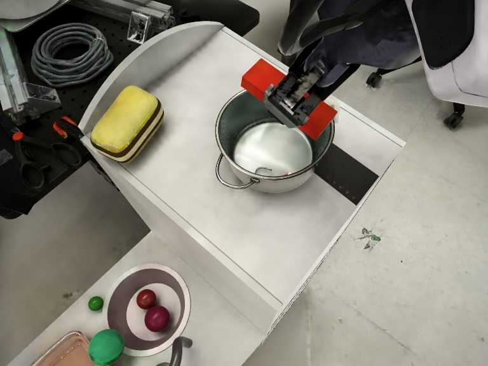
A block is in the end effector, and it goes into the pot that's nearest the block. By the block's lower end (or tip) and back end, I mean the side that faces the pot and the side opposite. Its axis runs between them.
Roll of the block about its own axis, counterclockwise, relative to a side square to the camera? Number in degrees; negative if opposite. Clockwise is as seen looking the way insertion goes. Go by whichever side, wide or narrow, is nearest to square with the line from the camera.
-16
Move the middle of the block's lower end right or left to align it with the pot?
Left
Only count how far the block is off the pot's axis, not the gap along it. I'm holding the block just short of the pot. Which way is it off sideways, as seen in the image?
Right.
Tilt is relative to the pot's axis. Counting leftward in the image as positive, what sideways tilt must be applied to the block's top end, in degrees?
9°
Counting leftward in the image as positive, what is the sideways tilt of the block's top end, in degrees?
-9°
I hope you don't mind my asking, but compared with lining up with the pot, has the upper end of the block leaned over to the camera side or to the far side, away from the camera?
Camera side
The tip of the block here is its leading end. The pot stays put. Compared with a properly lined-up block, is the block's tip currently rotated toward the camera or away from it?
The tip is rotated 6° away from the camera.
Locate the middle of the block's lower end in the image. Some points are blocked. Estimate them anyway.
(286, 103)
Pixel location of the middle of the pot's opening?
(275, 127)
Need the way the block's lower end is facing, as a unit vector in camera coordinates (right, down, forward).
[-0.12, 0.35, 0.93]
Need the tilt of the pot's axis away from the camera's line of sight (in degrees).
37 deg
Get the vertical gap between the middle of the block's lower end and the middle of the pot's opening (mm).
36.4 mm
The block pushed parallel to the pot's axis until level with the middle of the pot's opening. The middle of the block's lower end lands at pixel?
(283, 126)
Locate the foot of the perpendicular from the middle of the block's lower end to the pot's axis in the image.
(276, 103)
